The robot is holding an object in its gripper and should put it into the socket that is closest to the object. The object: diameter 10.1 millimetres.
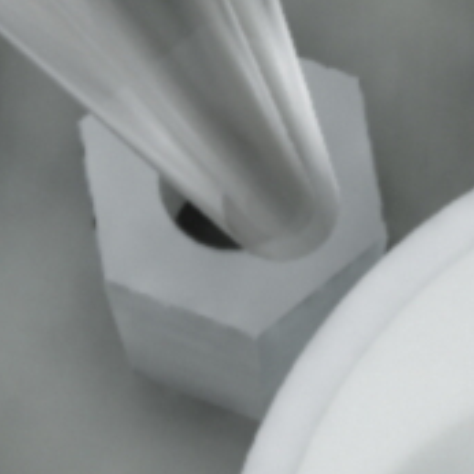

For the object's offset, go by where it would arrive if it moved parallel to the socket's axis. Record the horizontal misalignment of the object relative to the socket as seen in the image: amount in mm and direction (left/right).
4.3 mm right
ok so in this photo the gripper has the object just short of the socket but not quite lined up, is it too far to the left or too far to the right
too far to the right
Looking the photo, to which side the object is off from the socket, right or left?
Right
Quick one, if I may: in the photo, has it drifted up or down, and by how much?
Down, 2.5 mm
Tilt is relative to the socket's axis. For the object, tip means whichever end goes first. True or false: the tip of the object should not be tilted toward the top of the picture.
True
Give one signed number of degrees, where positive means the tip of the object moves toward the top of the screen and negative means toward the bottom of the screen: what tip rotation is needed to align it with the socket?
-9.8
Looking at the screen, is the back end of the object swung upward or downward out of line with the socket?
downward
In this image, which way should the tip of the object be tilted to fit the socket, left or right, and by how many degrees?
Left, 2.4 degrees
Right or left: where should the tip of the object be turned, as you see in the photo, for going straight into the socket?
left
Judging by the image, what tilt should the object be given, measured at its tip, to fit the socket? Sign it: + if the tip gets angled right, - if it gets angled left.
-2.4°
